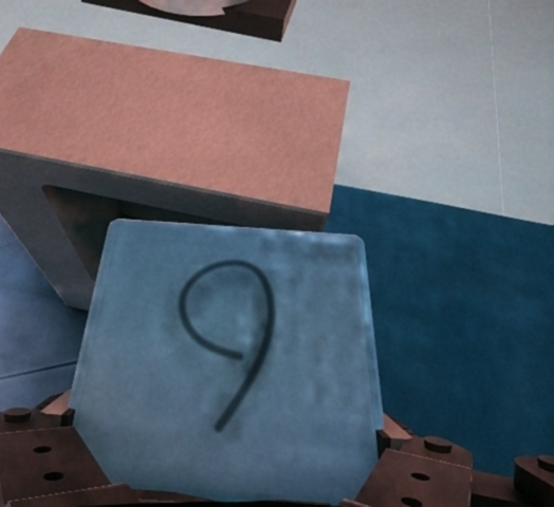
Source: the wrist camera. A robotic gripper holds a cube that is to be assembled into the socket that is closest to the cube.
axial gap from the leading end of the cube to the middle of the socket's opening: 9.4 mm
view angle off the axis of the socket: 65°
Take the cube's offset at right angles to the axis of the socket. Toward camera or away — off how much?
22.1 mm toward the camera.
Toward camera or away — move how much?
22.1 mm away from the camera.
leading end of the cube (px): (231, 279)
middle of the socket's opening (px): (159, 260)
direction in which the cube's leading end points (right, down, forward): [0.06, -0.88, 0.47]
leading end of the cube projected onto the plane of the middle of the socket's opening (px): (237, 255)
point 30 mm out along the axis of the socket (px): (134, 332)
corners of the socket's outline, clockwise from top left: (38, 182), (260, 228), (247, 317), (92, 281)
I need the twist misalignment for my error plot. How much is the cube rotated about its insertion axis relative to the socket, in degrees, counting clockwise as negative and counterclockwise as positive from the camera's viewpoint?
-2°
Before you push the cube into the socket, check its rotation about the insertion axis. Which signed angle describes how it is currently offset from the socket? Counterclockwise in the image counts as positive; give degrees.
-2°
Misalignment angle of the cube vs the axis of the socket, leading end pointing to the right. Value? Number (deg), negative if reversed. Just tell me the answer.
-10
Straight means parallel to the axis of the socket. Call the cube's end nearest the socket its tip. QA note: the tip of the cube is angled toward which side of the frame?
Left
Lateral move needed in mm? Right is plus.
-26.5 mm
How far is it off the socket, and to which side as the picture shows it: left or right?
26.5 mm to the right
